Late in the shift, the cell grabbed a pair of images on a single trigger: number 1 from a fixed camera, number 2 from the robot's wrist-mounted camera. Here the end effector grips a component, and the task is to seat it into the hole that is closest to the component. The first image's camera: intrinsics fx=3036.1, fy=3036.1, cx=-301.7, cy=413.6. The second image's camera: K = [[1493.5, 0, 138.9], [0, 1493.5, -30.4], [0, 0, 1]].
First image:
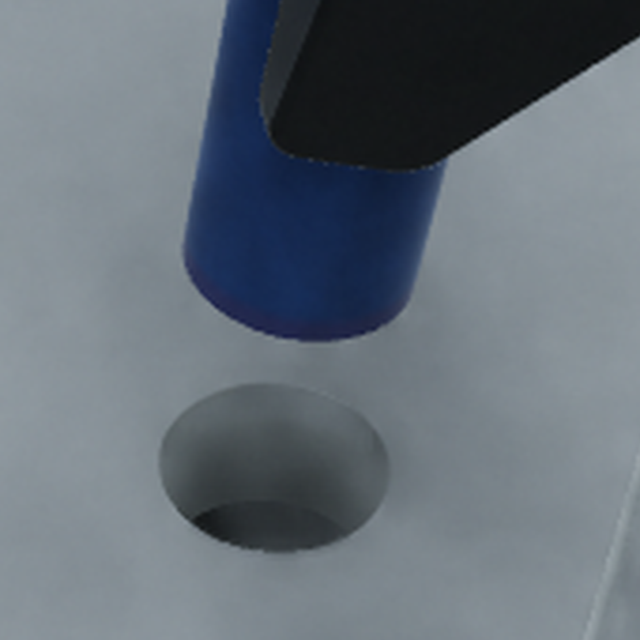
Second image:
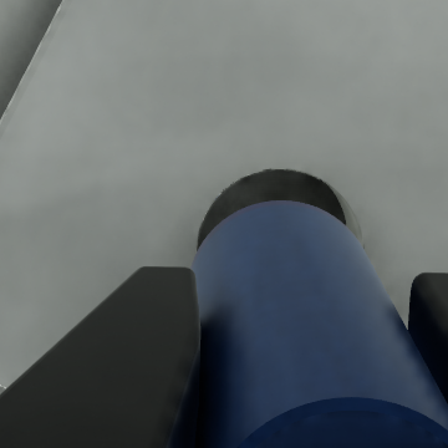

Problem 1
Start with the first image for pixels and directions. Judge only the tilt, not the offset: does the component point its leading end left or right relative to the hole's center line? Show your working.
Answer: Leading end at (297, 265)
10 mm back along its center line: (321, 155)
If it were straight, that would be at (306, 158)
The difference has a component of 15.6 px right
At about 15.33 px/mm, that's 15.6 / 15.33 = 1.0 mm
Its back end leans asin(1.0 / 10) = 6° that way, so its leading end points left
So: Left

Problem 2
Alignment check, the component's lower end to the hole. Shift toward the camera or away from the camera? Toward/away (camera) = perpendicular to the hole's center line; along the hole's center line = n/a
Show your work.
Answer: Leading end at (297, 265), hole at (274, 464)
Gap along the axis ≈ 22.3 mm
Pushed straight in, it lands at (280, 479)
Its miss has a component of 15.2 px toward the camera
Scale that way ≈ 10.03 px/mm
Offset = 15.2 / 10.03 = 1.5 mm
So: Away

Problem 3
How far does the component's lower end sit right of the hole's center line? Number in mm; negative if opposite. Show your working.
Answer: Leading end at (297, 265), hole at (274, 464)
Gap along the axis ≈ 22.3 mm
Pushed straight in, it lands at (280, 479)
Its miss has a component of 7.8 px right
Scale that way ≈ 13.68 px/mm
Offset = 7.8 / 13.68 = 0.6 mm
So: 0.6

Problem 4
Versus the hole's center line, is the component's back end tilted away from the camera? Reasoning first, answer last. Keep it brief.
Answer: Leading end at (297, 265)
10 mm back along its center line: (321, 155)
If it were straight, that would be at (306, 158)
The difference has a component of 4.4 px away from the camera
At about 10.19 px/mm, that's 4.4 / 10.19 = 0.4 mm
Its back end leans asin(0.4 / 10) = 2° that way, so its leading end points toward the camera
So: Yes
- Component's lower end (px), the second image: (280, 290)
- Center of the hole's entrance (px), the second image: (280, 253)
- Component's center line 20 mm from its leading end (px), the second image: (304, 365)
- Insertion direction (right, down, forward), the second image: [0.02, 0.05, 1.00]
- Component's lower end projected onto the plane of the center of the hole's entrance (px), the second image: (264, 254)

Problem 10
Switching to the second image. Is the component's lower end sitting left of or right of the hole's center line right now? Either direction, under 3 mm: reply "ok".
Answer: ok
